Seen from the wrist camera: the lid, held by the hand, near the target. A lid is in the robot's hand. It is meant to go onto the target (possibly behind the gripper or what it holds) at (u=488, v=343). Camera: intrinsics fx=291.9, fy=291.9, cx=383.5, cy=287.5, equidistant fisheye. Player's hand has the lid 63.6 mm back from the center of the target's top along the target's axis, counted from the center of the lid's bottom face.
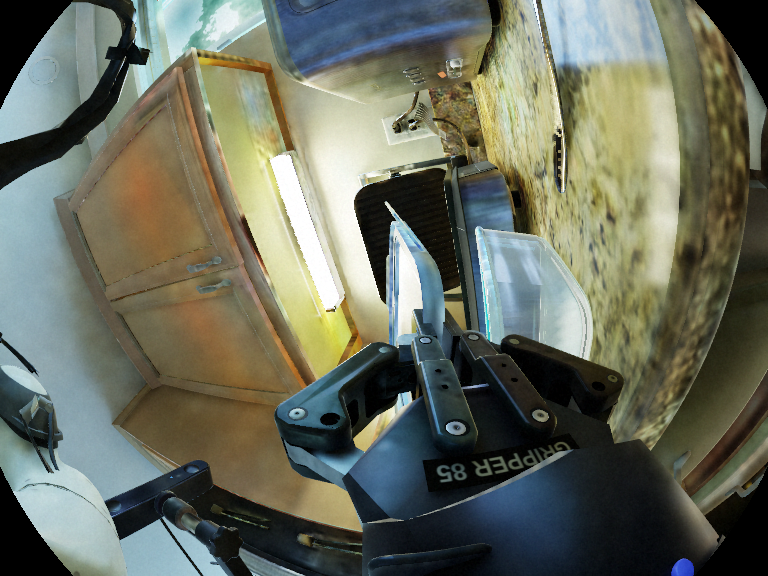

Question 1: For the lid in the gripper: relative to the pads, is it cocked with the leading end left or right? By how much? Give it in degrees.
Right, 88 deg
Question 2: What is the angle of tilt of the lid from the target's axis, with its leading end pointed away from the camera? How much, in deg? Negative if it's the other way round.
23
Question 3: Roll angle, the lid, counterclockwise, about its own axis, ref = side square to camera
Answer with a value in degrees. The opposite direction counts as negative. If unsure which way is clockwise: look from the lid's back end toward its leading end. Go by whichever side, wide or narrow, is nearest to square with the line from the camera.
-33
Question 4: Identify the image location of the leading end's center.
(412, 332)
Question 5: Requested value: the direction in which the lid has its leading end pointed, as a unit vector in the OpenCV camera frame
[1.00, -0.03, 0.07]
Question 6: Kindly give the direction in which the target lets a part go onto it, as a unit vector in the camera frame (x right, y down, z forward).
[0.94, -0.11, -0.32]
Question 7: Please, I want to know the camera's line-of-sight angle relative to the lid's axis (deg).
81 deg
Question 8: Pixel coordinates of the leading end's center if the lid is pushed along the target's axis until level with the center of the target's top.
(486, 326)
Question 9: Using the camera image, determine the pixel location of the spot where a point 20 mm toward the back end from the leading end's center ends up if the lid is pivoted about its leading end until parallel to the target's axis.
(390, 334)
